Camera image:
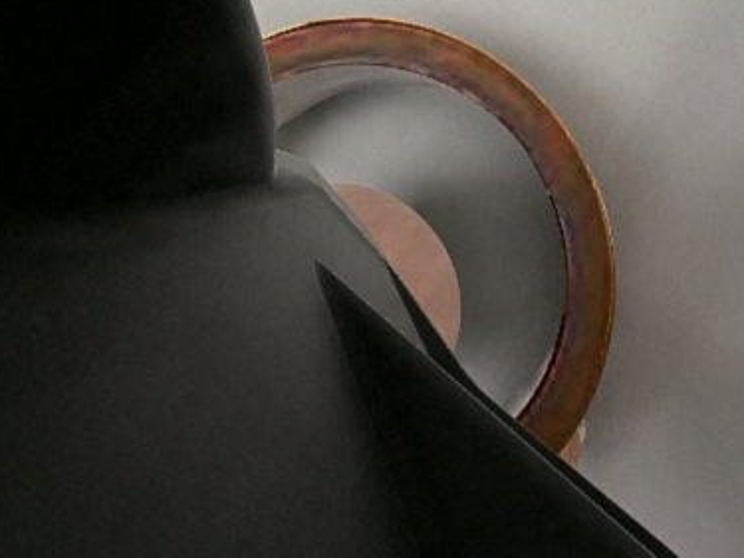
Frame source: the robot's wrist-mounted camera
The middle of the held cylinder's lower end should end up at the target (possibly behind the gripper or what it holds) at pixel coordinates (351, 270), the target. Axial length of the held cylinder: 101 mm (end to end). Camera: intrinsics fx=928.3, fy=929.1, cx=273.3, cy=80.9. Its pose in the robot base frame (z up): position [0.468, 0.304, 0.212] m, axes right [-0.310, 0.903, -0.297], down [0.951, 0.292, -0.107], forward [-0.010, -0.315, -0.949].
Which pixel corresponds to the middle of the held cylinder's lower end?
(341, 301)

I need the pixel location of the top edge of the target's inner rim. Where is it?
(349, 62)

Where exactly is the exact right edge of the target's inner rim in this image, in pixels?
(571, 276)

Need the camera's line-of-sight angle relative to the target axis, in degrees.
14°

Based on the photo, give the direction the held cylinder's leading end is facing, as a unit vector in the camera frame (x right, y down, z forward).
[0.29, 0.09, 0.95]

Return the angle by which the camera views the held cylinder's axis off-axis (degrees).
15°

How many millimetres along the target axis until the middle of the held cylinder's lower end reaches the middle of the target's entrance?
Hard to tell when looking along the axis: about 1 to 19 mm. A side view would settle it.

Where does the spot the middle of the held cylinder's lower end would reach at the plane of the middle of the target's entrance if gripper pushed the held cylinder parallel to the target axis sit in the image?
(345, 299)

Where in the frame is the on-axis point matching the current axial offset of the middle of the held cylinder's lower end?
(347, 271)

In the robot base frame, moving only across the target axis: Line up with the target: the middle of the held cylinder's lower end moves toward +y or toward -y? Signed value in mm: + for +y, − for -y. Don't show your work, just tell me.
-0.7

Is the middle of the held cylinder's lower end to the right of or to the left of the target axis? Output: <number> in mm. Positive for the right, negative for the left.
-1.1

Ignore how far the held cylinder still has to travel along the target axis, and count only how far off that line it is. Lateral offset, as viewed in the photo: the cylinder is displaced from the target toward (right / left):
Left

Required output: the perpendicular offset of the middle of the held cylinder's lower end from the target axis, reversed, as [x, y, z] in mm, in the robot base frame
[-5.5, -0.7, 0.0]

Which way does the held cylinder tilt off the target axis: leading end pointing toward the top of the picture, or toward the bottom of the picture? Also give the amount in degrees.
Up, 1°

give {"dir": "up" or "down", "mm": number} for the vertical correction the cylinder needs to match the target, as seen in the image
{"dir": "up", "mm": 5.4}

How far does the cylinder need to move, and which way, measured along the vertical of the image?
5.4 mm toward the top

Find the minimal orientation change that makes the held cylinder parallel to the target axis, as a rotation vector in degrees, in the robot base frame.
[1, -1, 0]

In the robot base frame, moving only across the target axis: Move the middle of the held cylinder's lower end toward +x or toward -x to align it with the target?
-x

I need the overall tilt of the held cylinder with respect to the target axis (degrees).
1°
